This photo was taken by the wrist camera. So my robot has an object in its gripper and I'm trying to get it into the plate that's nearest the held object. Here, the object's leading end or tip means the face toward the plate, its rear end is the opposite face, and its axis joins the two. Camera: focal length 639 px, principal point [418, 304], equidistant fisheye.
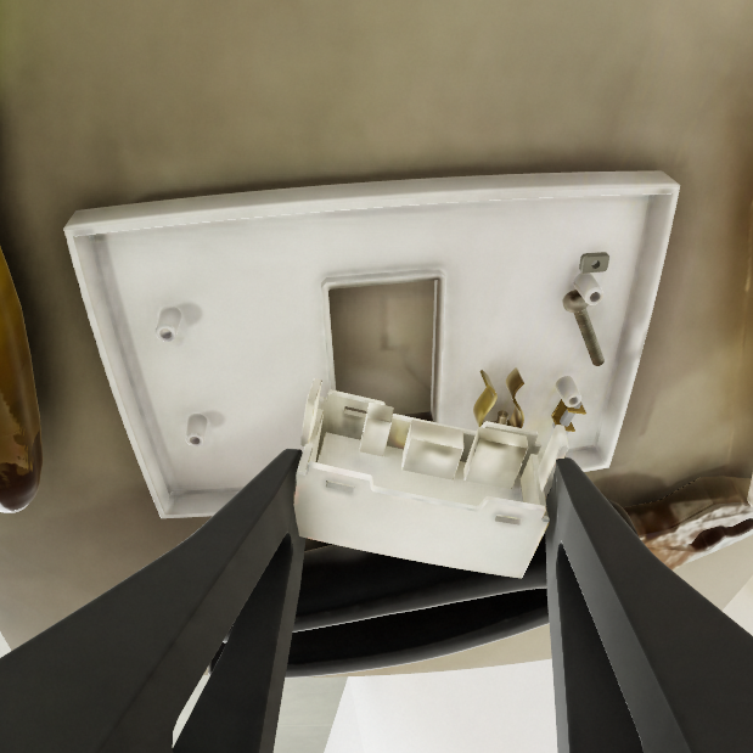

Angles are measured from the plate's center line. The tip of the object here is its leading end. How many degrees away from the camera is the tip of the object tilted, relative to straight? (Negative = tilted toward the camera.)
10.4°
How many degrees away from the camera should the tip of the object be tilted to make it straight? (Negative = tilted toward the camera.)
-10.4°
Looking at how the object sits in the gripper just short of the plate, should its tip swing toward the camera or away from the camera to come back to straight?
Its tip should swing 10.4° toward the camera.
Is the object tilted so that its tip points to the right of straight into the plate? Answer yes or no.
yes
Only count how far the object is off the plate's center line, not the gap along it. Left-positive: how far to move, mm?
4 mm
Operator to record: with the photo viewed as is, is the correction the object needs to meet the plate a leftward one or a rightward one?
Leftward
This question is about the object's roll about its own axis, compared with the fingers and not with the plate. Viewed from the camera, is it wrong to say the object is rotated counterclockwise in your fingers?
Yes
